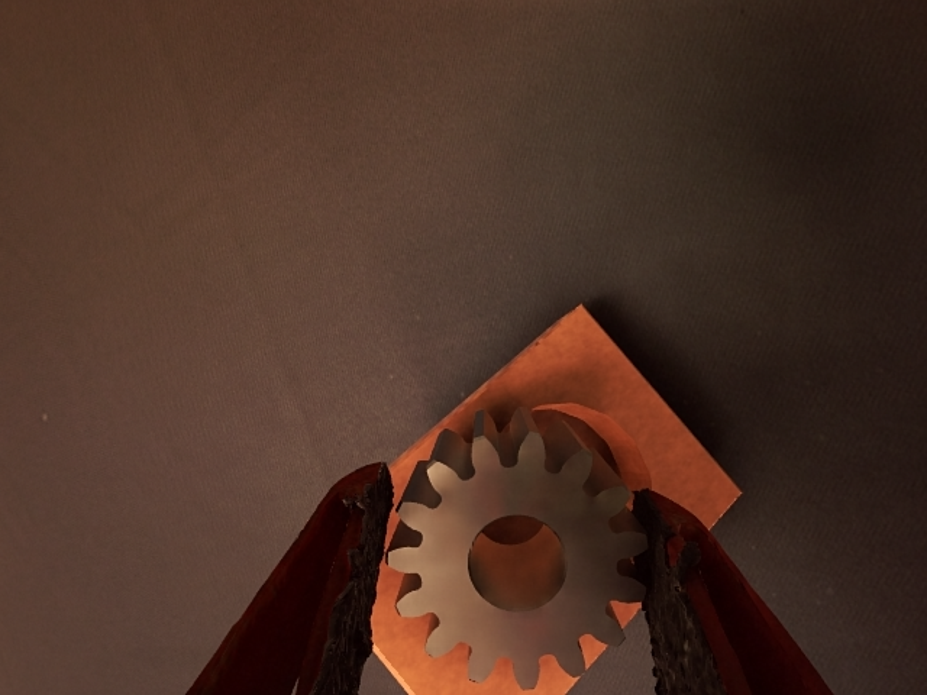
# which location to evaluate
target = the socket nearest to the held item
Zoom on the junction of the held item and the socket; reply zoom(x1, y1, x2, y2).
zoom(210, 135, 770, 695)
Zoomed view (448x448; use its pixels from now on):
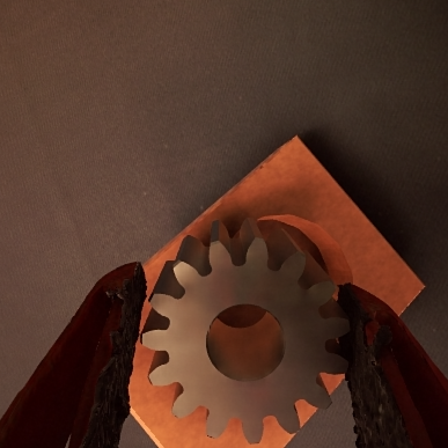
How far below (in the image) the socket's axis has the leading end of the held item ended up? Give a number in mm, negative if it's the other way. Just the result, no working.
+5.3
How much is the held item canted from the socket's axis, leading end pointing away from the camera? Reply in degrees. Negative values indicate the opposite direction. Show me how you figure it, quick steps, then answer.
Leading end at (239, 298)
20 mm back along its center line: (244, 331)
If it were straight, that would be at (264, 306)
The difference has a component of 14.0 px nearer to the camera
At about 4.55 px/mm, that's 14.0 / 4.55 = 3.1 mm
Its rear end leans asin(3.1 / 20) = 9° that way, so its leading end points further from the camera
Final answer: +9
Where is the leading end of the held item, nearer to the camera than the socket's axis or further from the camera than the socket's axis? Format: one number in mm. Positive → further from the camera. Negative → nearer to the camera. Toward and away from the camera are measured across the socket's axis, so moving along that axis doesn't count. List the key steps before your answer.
Leading end at (239, 298), socket at (286, 288)
Gap along the axis ≈ 11.4 mm
Pushed straight in, it lands at (228, 295)
Its miss has a component of 55.3 px nearer to the camera
Scale that way ≈ 3.36 px/mm
Offset = 55.3 / 3.36 = 16.5 mm
Final answer: -16.5
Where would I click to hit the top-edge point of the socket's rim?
(297, 216)
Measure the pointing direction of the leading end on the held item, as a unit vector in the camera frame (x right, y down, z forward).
[0.04, -0.06, 1.00]
